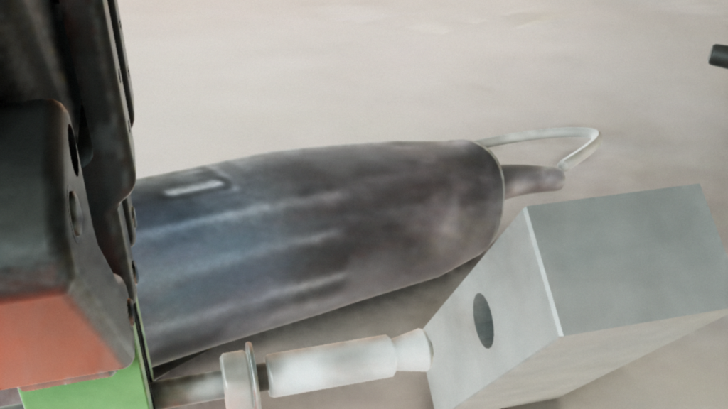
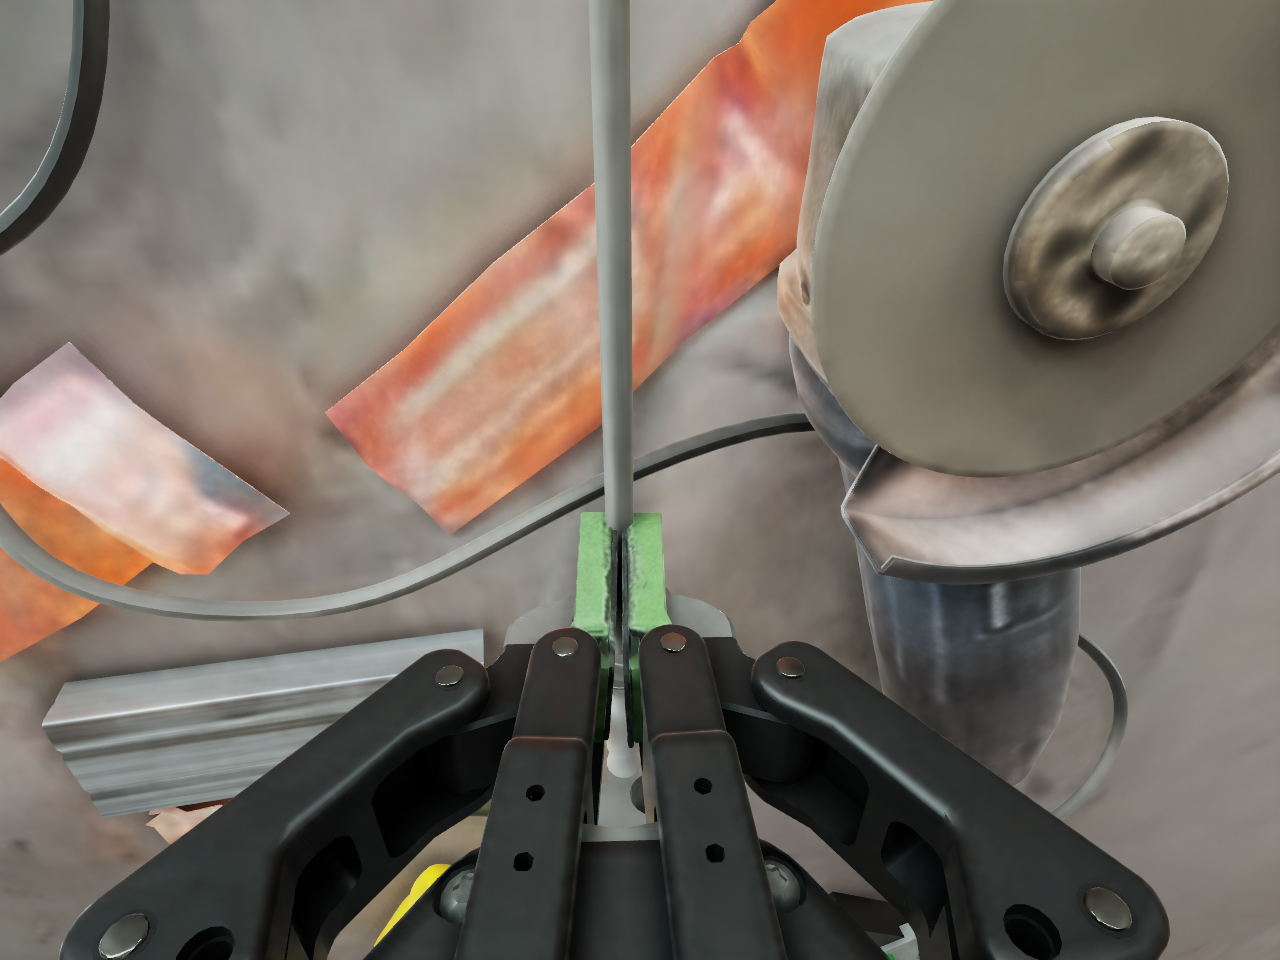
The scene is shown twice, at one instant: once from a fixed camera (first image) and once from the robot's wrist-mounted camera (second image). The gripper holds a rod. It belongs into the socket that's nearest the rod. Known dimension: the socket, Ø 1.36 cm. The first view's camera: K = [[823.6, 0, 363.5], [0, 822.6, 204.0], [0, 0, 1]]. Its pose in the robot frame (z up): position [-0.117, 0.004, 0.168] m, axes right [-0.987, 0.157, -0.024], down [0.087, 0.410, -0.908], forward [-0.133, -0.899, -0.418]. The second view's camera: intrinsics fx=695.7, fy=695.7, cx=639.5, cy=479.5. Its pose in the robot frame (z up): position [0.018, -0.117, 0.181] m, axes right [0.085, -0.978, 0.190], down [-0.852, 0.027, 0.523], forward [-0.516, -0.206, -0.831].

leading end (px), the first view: [430, 348]
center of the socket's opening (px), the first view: [483, 320]
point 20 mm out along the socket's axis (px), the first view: [404, 333]
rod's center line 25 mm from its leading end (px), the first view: [324, 366]
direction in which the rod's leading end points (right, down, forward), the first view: [0.97, -0.13, 0.21]
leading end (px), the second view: [624, 766]
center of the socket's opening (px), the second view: [652, 793]
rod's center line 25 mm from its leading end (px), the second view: [623, 707]
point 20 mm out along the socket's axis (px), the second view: [653, 751]
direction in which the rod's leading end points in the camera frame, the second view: [0.00, 0.85, 0.53]
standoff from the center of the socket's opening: 16.3 mm
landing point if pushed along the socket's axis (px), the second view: [624, 800]
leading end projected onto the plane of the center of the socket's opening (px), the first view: [496, 337]
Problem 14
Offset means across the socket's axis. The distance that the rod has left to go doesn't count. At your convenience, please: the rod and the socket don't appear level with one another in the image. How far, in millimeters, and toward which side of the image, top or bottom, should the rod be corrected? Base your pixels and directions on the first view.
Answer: Toward the top, 4.4 mm
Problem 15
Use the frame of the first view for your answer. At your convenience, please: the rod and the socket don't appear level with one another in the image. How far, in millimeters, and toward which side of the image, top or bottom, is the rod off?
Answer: Toward the bottom, 4.4 mm
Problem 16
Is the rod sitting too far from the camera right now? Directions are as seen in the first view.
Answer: No
